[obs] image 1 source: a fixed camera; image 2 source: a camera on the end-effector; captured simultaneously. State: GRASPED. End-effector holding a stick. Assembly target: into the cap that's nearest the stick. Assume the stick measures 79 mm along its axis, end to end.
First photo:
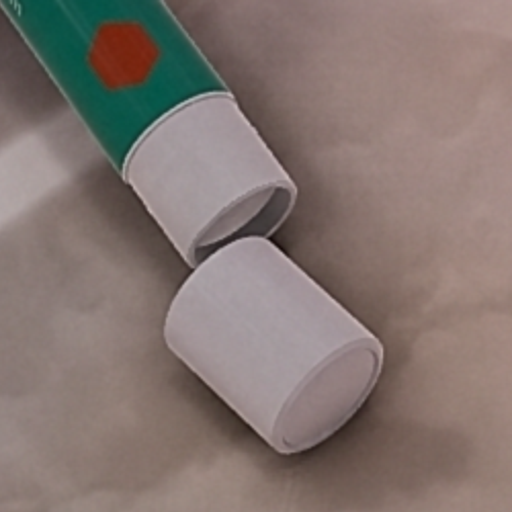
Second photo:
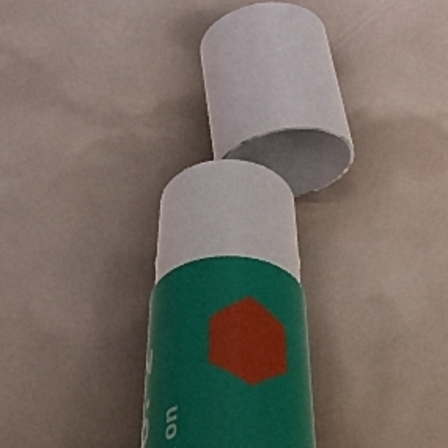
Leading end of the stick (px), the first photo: (243, 228)
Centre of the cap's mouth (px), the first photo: (220, 296)
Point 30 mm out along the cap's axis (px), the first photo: (86, 171)
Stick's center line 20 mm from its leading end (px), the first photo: (165, 120)
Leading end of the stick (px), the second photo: (227, 203)
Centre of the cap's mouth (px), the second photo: (285, 165)
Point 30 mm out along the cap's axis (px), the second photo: (324, 374)
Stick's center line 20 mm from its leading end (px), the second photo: (228, 331)
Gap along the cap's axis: 5.7 mm
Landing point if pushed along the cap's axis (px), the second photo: (222, 166)
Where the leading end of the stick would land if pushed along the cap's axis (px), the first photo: (270, 252)
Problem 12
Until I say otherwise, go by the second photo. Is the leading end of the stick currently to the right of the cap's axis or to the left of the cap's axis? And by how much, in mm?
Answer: 8.7 mm left
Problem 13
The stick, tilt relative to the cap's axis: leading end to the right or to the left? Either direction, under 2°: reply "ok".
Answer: Right
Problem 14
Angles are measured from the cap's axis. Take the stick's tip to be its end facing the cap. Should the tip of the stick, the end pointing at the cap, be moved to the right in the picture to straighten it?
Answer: No
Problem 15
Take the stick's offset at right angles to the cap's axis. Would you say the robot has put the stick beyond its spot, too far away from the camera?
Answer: No
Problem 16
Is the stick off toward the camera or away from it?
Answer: toward
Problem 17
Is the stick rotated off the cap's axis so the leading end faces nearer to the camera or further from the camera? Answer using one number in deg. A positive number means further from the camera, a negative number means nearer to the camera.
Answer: 12
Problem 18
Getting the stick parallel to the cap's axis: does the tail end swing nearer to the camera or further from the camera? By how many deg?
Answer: 12° further
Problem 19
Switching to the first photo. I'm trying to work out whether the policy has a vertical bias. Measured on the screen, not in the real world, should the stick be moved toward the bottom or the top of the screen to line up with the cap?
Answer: Bottom
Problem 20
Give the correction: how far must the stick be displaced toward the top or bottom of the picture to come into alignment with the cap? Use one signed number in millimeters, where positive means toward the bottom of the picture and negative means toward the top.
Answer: +8.8 mm
